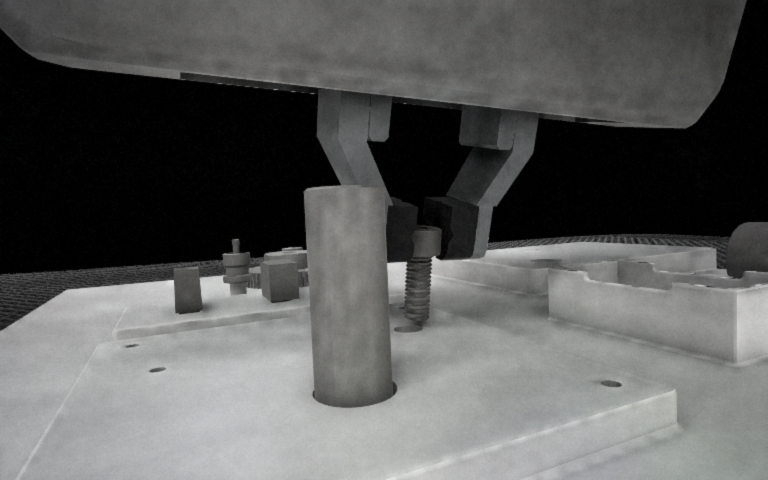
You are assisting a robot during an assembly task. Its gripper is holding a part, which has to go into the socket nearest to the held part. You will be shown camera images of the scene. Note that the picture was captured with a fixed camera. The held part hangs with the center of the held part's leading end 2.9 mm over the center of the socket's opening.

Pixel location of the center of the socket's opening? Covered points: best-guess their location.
(408, 328)

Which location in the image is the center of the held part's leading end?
(416, 316)

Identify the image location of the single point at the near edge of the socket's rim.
(408, 332)

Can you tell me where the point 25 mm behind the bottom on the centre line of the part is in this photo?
(420, 238)

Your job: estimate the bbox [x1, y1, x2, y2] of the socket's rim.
[393, 325, 422, 332]

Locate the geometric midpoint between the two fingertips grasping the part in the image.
(415, 260)

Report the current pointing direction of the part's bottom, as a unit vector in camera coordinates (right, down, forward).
[-0.04, 0.99, 0.15]

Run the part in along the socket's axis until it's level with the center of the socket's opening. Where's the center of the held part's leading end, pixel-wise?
(416, 325)

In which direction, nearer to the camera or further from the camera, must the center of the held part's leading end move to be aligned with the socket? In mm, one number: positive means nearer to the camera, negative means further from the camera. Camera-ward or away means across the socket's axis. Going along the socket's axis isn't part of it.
3.3

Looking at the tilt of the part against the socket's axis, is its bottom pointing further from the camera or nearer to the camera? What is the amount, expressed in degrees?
further, 5 degrees

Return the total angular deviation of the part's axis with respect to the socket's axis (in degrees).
7 degrees
